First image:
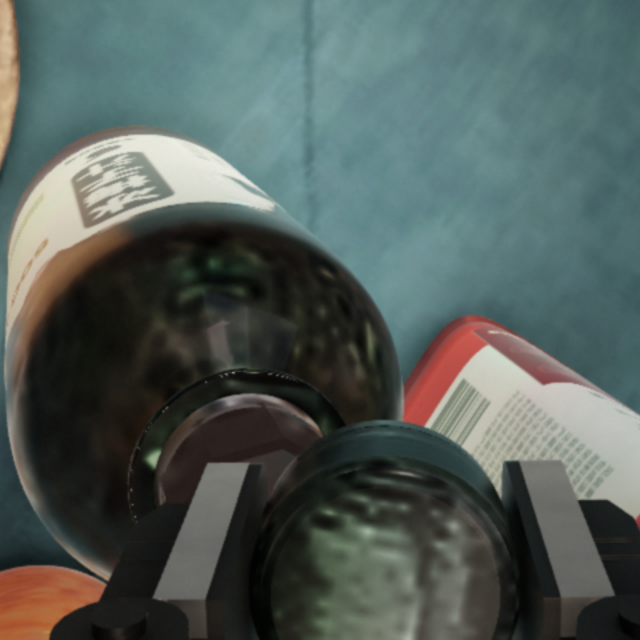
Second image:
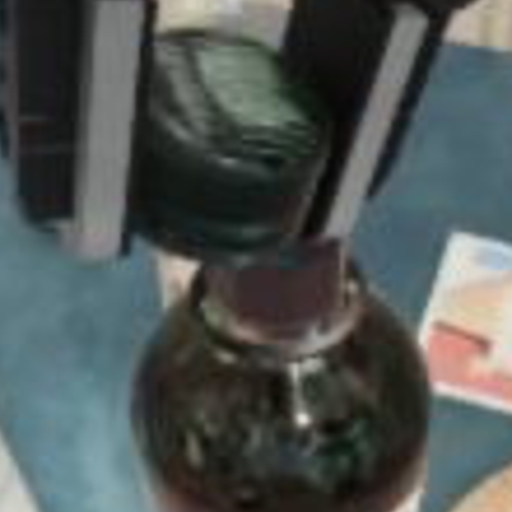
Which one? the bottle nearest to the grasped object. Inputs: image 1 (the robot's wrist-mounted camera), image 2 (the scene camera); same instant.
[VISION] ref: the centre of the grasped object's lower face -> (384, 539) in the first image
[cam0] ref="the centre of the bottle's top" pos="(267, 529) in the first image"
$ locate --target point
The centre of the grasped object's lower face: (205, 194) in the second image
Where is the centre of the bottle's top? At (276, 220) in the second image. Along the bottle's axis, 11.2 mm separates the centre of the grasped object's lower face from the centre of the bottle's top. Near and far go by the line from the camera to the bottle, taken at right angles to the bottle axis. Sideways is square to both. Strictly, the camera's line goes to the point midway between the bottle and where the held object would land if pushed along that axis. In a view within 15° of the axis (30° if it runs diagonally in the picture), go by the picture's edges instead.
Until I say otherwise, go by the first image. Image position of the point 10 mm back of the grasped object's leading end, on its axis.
(384, 568)
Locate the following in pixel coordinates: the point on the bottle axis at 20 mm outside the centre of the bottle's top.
(301, 600)
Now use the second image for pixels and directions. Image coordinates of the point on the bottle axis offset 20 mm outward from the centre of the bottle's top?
(272, 116)
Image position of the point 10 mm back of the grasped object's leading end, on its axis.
(219, 140)
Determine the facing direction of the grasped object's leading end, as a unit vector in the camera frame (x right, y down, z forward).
[-0.32, 0.56, 0.76]
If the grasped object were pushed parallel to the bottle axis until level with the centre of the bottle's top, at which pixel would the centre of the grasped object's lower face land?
(212, 250)
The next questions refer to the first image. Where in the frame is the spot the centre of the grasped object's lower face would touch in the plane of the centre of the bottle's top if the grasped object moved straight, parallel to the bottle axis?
(360, 503)
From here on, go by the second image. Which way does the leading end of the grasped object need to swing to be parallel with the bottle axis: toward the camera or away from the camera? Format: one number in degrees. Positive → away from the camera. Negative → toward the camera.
0
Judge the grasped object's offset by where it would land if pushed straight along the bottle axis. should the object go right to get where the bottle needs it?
yes
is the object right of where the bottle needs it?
no
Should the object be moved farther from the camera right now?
Yes
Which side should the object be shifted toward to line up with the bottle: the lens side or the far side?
the far side
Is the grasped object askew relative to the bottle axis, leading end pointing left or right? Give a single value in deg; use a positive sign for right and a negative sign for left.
-16
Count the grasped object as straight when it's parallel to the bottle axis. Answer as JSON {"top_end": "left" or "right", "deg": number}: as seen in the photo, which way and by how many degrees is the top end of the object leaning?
{"top_end": "right", "deg": 16}
